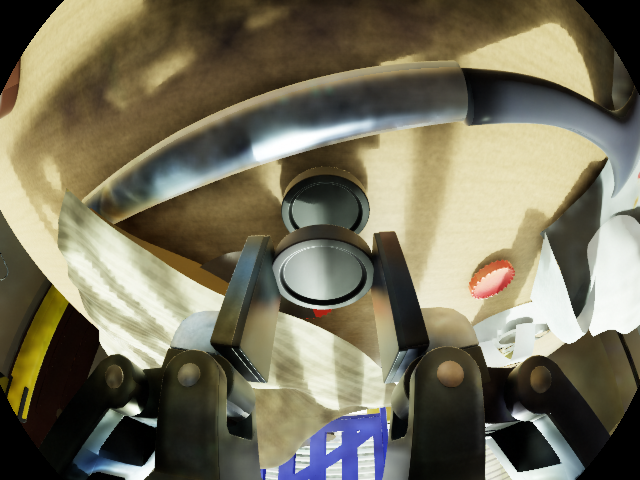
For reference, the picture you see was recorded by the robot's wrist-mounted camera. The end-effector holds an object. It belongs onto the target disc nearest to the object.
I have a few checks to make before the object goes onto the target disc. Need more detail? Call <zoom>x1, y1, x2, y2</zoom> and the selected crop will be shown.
<zoom>220, 130, 420, 330</zoom>
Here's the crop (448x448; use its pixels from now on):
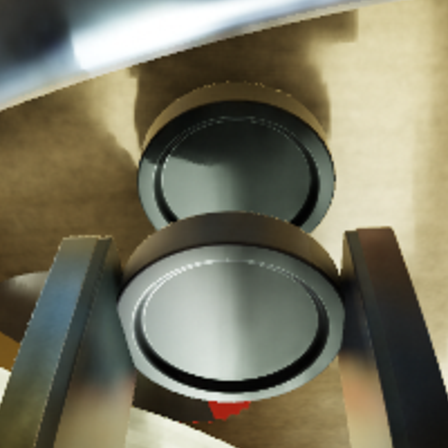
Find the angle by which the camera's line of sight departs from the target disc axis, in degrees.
36.5°
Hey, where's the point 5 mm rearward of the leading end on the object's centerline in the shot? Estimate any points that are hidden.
(230, 326)
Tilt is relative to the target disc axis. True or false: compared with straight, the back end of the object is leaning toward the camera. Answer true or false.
true
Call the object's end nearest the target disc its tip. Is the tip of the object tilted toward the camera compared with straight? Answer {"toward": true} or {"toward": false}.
{"toward": false}
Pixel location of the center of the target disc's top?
(236, 190)
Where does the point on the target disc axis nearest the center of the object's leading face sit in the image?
(237, 267)
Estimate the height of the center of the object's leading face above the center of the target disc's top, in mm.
17.5 mm
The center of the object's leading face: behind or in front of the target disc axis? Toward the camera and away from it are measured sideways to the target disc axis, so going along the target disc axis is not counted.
Behind
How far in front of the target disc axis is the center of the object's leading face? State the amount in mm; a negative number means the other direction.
-6.7
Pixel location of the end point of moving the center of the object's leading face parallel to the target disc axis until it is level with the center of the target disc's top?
(230, 222)
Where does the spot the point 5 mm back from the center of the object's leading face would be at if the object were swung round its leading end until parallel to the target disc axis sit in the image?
(231, 328)
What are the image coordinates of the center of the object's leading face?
(230, 301)
